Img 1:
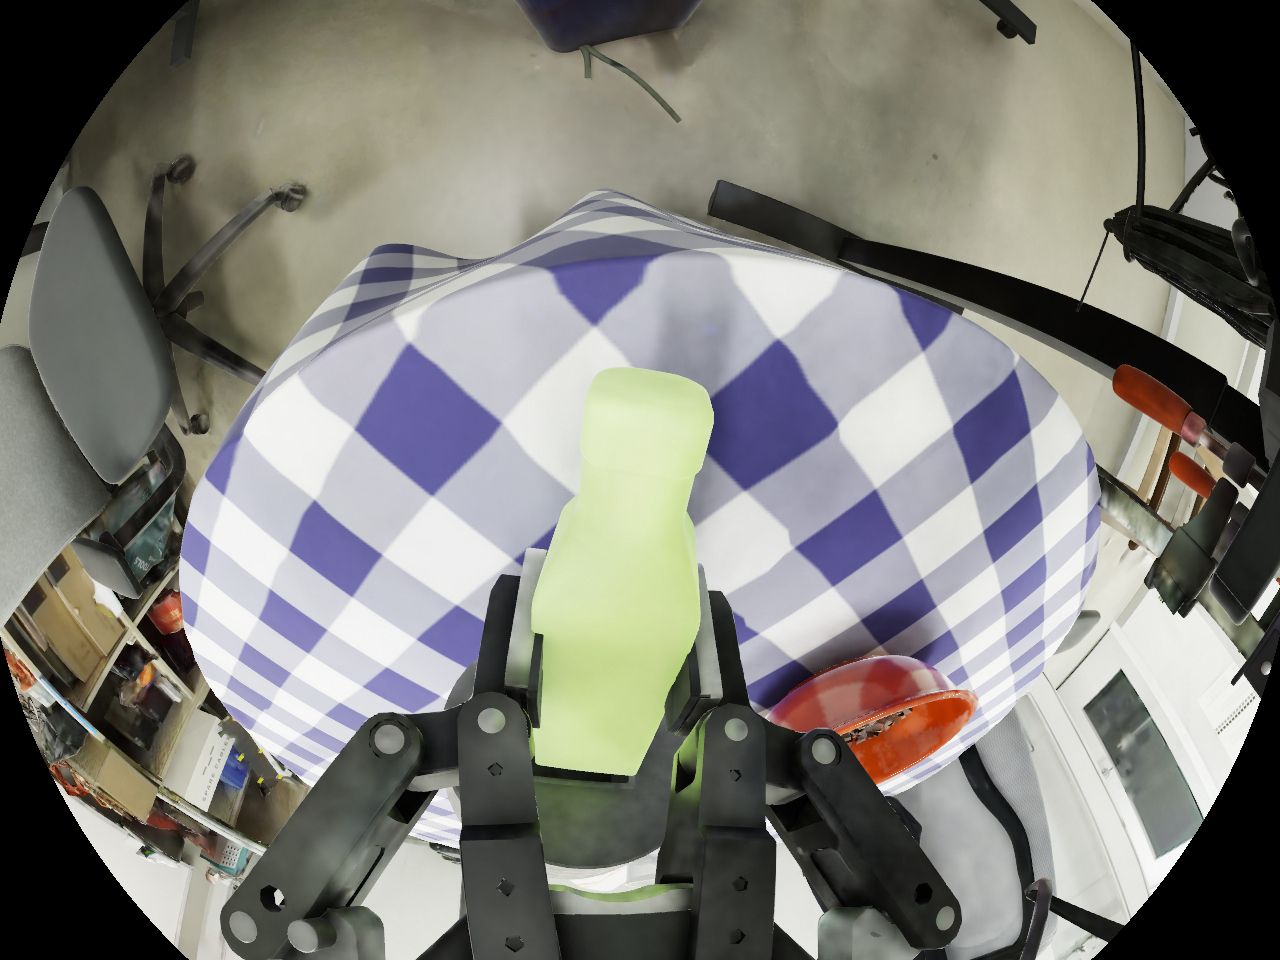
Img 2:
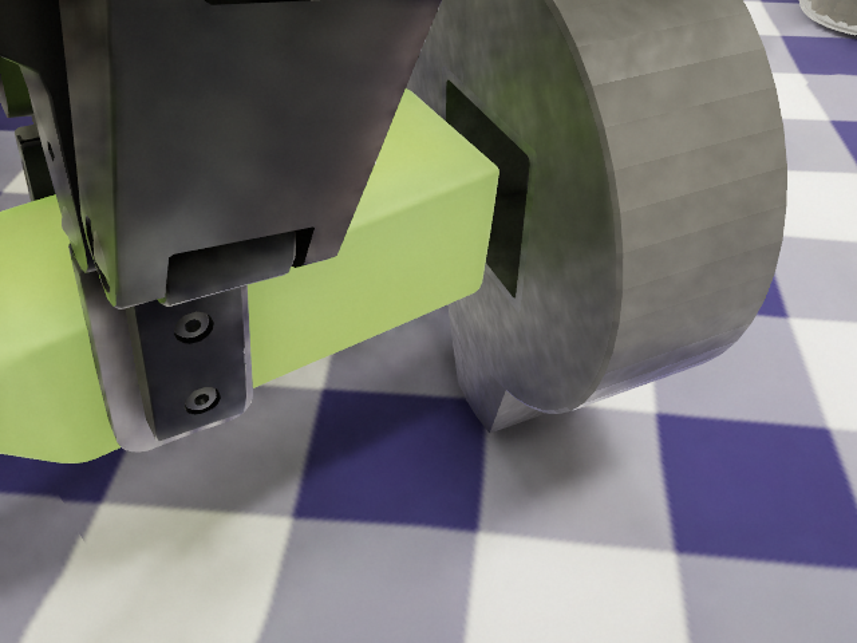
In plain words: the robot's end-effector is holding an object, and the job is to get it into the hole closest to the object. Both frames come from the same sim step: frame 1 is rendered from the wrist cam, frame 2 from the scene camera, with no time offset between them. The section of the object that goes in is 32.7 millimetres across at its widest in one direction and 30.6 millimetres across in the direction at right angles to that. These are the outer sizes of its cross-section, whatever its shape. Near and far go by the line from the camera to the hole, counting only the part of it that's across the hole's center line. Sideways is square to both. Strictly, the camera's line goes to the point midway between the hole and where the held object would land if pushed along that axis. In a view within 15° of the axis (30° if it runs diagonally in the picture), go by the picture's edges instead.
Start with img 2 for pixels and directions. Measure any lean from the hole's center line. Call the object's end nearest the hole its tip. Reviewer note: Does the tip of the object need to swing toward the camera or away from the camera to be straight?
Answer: The tip needs to swing 7° toward the camera.

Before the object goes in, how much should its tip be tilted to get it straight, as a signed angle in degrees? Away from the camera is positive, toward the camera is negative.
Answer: -7°

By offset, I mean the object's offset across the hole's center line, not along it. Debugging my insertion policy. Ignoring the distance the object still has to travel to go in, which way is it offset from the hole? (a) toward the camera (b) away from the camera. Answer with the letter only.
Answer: b

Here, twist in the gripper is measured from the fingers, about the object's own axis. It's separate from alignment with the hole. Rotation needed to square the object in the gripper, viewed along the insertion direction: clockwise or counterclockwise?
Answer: Counterclockwise

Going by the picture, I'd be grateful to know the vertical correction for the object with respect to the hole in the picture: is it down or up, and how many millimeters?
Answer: Down, 1.7 mm

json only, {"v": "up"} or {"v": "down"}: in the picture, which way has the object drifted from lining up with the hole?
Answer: {"v": "up"}

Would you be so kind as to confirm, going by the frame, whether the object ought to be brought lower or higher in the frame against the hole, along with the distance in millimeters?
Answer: Lower, 1.7 mm

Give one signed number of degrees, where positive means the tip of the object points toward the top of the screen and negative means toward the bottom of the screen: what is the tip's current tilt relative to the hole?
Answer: 6

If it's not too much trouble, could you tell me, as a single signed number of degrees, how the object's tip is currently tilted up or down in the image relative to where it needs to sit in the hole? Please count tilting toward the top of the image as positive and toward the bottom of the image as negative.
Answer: +6°

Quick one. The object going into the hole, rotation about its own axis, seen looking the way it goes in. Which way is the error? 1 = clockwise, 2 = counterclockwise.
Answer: 1

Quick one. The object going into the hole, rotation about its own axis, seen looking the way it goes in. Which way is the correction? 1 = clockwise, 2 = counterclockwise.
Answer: 2
